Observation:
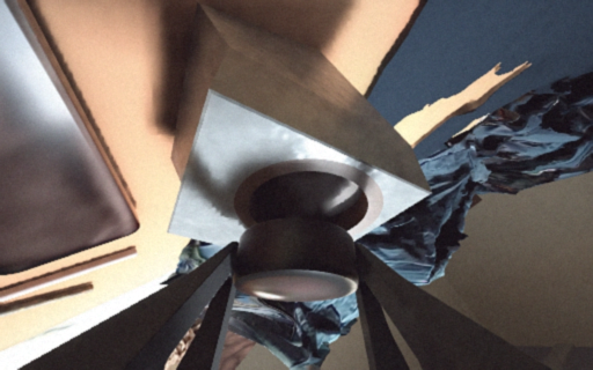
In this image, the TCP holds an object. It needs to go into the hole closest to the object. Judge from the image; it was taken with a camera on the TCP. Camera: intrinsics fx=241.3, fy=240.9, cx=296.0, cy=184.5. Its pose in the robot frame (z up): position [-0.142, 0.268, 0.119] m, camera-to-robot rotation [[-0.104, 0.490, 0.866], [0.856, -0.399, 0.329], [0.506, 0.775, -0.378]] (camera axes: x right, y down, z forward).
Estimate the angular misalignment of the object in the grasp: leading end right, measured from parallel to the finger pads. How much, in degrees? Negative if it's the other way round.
0

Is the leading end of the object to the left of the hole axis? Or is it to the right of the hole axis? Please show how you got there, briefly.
Leading end at (296, 244), hole at (307, 211)
Gap along the axis ≈ 10.2 mm
Pushed straight in, it lands at (296, 226)
Its miss has a component of 10.9 px left
Scale that way ≈ 2.06 px/mm
Offset = 10.9 / 2.06 = 5.3 mm
Answer: Left

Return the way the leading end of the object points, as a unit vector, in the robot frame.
[0.12, 0.53, -0.84]

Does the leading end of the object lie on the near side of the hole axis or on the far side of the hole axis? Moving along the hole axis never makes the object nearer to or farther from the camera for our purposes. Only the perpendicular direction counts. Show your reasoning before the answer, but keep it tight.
Leading end at (296, 244), hole at (307, 211)
Gap along the axis ≈ 10.2 mm
Pushed straight in, it lands at (296, 226)
Its miss has a component of 14.6 px to the far side
Scale that way ≈ 1.11 px/mm
Offset = 14.6 / 1.11 = 13.2 mm
Answer: Far side

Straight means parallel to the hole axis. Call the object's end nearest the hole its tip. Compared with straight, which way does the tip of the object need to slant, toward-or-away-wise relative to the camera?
Away from the camera

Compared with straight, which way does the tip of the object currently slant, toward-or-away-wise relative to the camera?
Toward the camera

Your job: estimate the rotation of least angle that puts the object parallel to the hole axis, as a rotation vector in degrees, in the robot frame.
[0, -3, -2]

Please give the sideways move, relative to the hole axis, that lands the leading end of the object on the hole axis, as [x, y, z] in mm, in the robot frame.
[-13.5, 4.4, -0.2]

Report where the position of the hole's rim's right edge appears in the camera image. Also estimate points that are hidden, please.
(367, 211)

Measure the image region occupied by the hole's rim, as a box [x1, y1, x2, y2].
[248, 171, 368, 239]

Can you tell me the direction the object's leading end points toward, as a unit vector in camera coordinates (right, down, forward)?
[0.02, -0.80, 0.60]

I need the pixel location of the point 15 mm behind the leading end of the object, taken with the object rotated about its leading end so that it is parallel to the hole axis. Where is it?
(296, 276)
